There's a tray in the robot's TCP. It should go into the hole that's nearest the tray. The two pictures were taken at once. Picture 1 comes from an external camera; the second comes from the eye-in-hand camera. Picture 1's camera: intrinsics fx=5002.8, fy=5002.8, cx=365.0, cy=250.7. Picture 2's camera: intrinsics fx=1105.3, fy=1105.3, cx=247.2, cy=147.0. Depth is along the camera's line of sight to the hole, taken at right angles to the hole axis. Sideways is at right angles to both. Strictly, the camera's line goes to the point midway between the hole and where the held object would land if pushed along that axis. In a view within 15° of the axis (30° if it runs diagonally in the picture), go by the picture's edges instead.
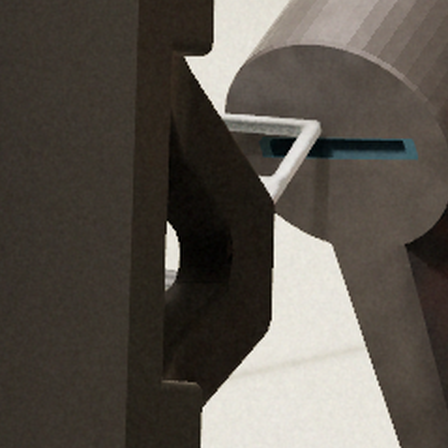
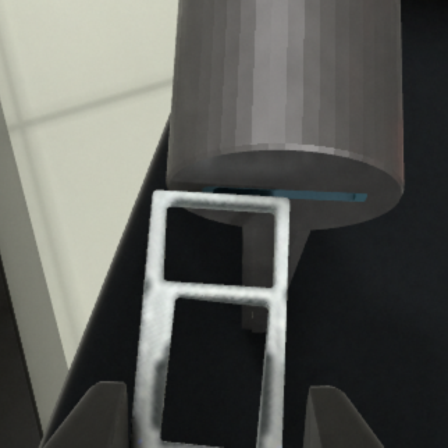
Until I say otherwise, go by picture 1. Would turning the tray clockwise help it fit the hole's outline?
No.

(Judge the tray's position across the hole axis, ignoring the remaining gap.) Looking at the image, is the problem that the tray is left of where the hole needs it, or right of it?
It's left of it.
